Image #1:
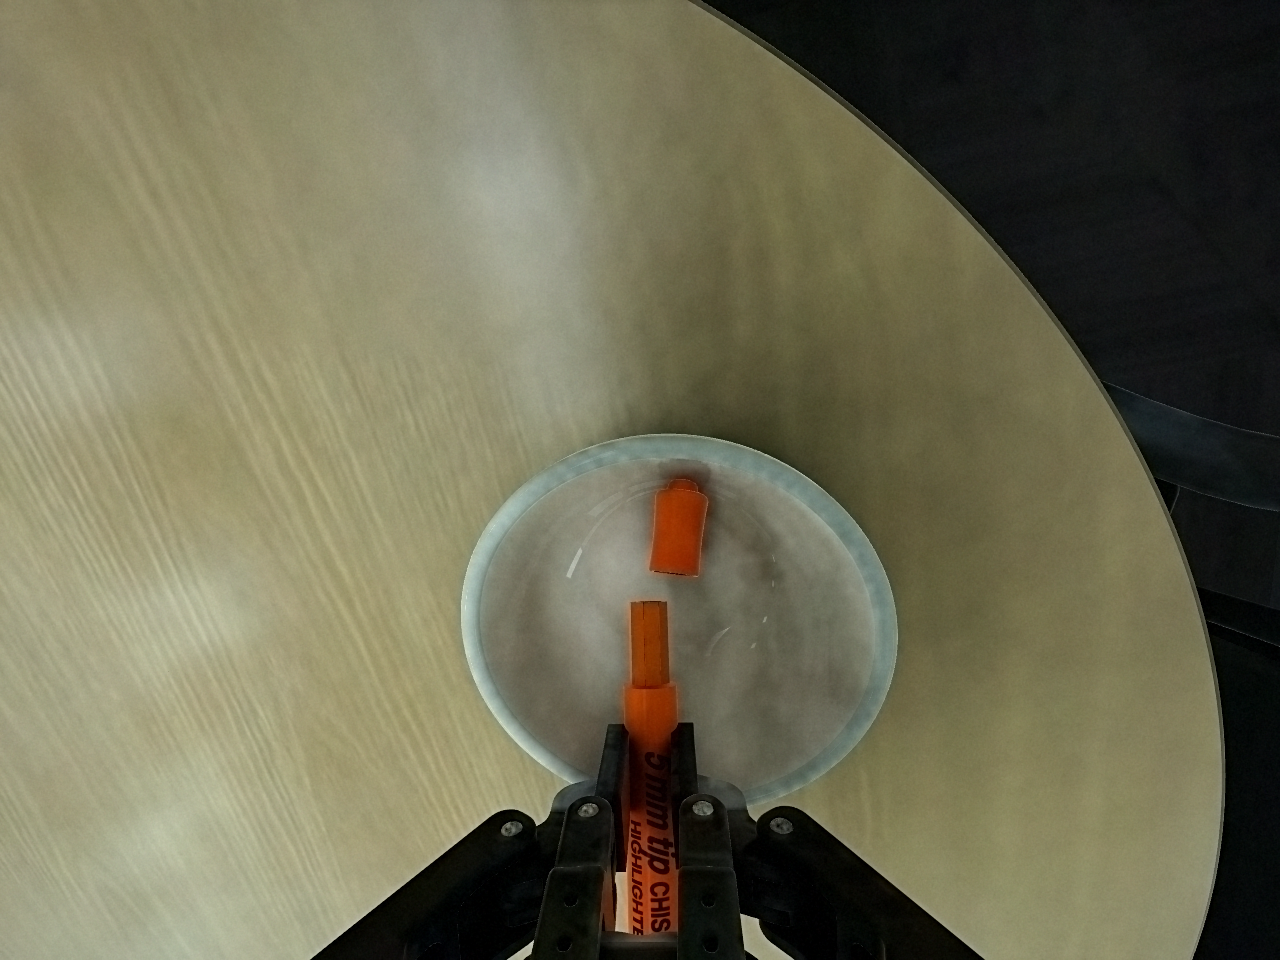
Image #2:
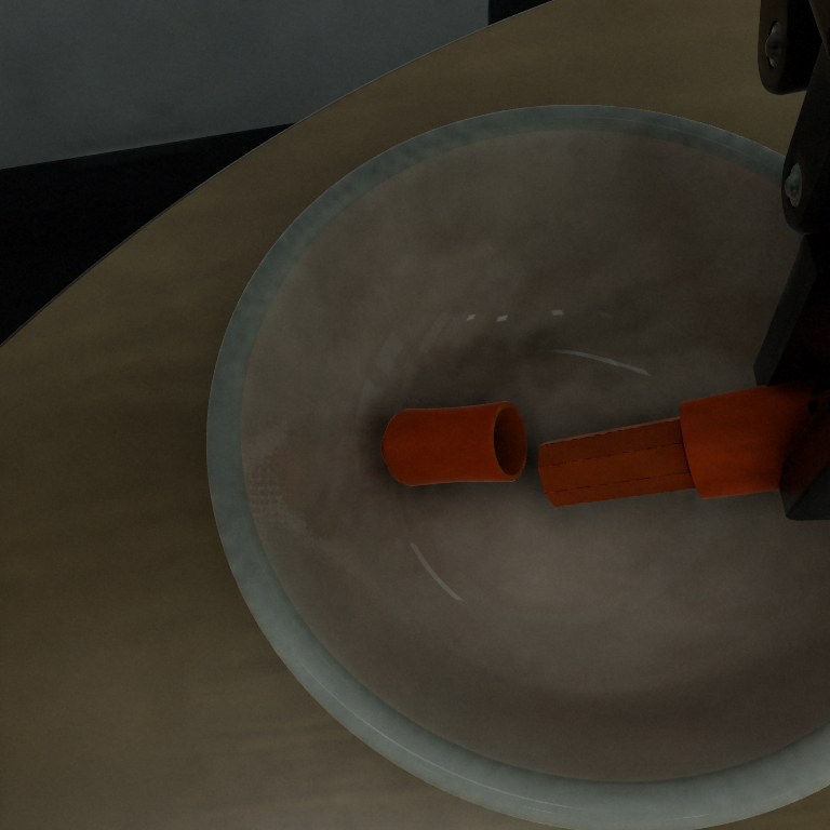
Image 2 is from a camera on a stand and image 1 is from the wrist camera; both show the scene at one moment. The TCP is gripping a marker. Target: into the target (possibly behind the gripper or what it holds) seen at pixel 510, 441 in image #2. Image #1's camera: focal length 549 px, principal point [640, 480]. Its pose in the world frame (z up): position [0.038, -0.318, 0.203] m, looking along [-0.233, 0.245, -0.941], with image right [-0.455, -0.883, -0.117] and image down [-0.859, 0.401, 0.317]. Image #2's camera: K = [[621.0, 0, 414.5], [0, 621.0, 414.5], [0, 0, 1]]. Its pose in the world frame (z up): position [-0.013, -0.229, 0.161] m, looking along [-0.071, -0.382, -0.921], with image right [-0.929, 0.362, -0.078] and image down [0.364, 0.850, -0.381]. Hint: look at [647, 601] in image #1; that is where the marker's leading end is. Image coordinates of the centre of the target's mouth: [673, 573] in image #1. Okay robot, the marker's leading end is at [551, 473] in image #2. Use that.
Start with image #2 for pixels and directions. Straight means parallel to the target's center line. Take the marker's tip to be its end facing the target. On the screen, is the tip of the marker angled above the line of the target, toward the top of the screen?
No
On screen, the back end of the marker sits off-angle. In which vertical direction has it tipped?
Up
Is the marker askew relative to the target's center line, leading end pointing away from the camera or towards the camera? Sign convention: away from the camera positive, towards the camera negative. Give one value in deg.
-4
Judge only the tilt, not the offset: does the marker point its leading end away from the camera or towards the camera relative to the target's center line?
towards
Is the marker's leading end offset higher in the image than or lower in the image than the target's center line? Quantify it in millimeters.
lower, 7.1 mm
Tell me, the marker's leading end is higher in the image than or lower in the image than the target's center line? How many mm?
lower, 7.1 mm
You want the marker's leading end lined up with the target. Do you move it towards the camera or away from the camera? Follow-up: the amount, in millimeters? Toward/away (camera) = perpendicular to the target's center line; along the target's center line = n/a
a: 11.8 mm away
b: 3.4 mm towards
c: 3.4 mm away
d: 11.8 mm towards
c
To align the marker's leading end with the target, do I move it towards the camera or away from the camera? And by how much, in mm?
away, 3.4 mm
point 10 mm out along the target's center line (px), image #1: [670, 602]
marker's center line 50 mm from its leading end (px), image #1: [651, 758]
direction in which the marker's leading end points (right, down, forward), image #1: [-0.03, -0.98, 0.19]
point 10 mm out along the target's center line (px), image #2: [553, 438]
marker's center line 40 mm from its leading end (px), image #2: [774, 437]
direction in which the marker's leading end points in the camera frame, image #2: [-0.83, 0.20, 0.51]
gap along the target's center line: 10.5 mm
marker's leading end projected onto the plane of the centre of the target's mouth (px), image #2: [504, 474]
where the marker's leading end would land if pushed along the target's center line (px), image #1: [651, 570]
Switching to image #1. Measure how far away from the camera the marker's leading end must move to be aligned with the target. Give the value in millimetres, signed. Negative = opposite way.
0.4
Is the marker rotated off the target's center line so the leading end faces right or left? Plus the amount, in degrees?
left, 8 degrees
